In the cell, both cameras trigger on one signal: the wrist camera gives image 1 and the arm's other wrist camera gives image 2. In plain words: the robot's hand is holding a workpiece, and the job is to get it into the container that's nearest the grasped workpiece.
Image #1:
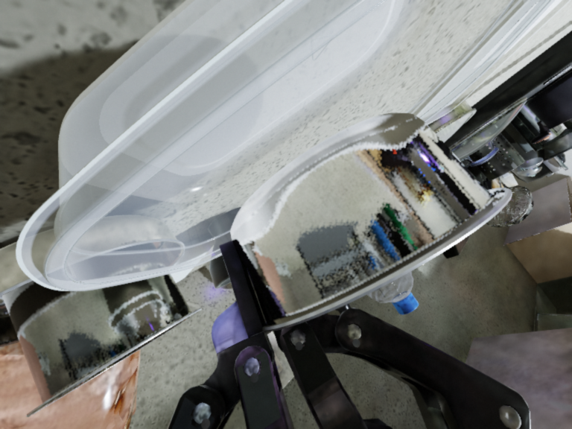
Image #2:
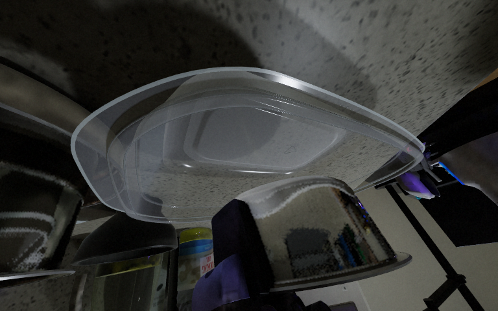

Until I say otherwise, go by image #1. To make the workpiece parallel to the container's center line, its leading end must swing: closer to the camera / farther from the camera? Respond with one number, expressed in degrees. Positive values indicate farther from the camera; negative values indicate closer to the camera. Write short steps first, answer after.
If it were straight, the workpiece would be seen about 78° from end-on
It's seen about 76° from end-on
Its rear end leans 78 - 76 = 2° closer to the camera, so its leading end points farther from the camera
So: -2
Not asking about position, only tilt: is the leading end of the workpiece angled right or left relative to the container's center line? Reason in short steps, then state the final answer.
Leading end at (317, 180)
30 mm back along its center line: (352, 234)
If it were straight, that would be at (353, 233)
The difference has a component of 2.0 px left
At about 2.21 px/mm, that's 2.0 / 2.21 = 0.9 mm
Its rear end leans asin(0.9 / 30) = 2° that way, so its leading end points right
So: Right
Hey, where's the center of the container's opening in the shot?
(331, 154)
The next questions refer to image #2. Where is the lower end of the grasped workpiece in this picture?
(279, 202)
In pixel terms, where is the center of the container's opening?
(288, 193)
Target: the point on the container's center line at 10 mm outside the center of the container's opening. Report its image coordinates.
(292, 205)
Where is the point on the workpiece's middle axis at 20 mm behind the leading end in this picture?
(287, 230)
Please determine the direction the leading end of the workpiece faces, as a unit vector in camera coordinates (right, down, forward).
[-0.17, -0.81, 0.56]
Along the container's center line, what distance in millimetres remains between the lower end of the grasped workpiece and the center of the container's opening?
6.4 mm
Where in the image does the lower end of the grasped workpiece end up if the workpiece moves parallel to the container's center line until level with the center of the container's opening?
(277, 194)
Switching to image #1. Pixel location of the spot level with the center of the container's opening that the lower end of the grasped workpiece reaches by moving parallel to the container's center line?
(310, 170)
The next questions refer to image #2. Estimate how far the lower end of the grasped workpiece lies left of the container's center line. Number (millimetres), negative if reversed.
9.2
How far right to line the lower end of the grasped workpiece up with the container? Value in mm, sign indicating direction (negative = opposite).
9.2
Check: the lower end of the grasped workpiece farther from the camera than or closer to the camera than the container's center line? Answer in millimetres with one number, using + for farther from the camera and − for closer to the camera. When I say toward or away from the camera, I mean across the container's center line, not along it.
-8.4
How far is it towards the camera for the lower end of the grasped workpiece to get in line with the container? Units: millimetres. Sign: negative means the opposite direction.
-8.4
